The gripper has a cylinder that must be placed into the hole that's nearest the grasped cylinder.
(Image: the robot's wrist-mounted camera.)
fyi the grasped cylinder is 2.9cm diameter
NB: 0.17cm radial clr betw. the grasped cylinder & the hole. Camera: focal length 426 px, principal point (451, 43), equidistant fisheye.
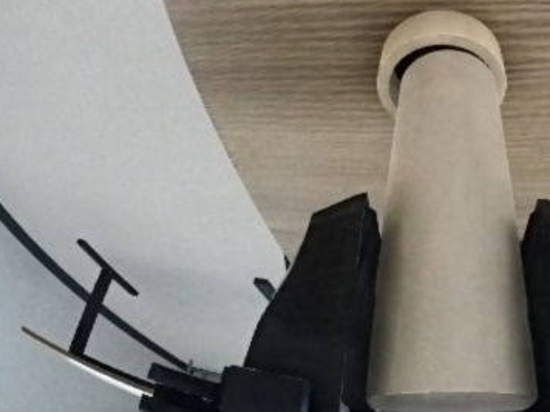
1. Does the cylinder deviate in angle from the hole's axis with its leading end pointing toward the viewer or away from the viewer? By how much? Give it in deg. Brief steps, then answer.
Leading end at (448, 89)
50 mm back along its center line: (449, 227)
If it were straight, that would be at (452, 230)
The difference has a component of 3.2 px toward the viewer
At about 2.4 px/mm, that's 3.2 / 2.4 = 1.3 mm
Its back end leans asin(1.3 / 50) = 1° that way, so its leading end points away from the viewer
So: 1 deg away
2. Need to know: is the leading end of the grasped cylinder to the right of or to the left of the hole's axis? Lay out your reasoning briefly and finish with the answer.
Leading end at (448, 89), hole at (441, 89)
Gap along the axis ≈ 2.8 mm
Pushed straight in, it lands at (448, 84)
Its miss has a component of 6.4 px to the right
Scale that way ≈ 3.21 px/mm
Offset = 6.4 / 3.21 = 2.0 mm
So: Right
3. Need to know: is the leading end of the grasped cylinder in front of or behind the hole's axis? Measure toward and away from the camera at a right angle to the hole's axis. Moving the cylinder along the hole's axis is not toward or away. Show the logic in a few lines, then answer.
Leading end at (448, 89), hole at (441, 89)
Gap along the axis ≈ 2.8 mm
Pushed straight in, it lands at (448, 84)
Its miss has a component of 4.8 px toward the viewer
Scale that way ≈ 2.52 px/mm
Offset = 4.8 / 2.52 = 1.9 mm
So: In front
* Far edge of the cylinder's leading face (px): (448, 125)
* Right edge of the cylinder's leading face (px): (495, 89)
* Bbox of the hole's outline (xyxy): [389, 45, 493, 126]
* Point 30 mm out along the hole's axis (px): (442, 160)
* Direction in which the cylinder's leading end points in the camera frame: [-0.01, -0.51, 0.86]
